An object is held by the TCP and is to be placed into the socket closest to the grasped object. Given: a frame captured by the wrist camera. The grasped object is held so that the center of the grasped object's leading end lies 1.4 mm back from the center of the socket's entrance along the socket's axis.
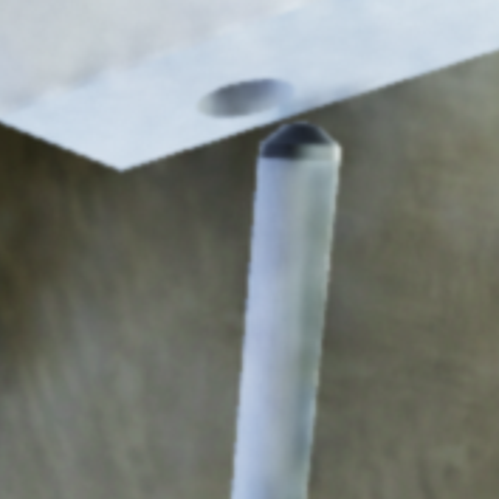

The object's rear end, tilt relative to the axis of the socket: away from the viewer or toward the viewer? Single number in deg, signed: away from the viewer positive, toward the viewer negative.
19
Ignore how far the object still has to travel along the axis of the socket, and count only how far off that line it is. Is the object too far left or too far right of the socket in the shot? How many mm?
Right, 5.4 mm
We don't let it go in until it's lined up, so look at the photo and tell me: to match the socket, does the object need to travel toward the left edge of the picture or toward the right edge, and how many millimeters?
Toward the left edge, 5.4 mm
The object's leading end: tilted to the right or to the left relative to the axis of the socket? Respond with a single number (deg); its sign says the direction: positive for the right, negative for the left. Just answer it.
12
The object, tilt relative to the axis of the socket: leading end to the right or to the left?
right
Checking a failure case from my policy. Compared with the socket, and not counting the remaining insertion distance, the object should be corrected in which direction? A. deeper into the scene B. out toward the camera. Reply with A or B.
B
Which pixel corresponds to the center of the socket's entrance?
[245, 99]
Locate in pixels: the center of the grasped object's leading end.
[302, 121]
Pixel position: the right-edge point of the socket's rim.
[295, 89]
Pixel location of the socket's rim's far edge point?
[248, 115]
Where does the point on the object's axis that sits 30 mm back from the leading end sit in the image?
[277, 401]
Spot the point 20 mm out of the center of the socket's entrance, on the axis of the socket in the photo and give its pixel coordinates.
[269, 292]
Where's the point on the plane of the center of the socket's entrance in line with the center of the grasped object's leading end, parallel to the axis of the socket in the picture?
[300, 108]
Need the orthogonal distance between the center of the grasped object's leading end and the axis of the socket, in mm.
8.0 mm
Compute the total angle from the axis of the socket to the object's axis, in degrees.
23 degrees
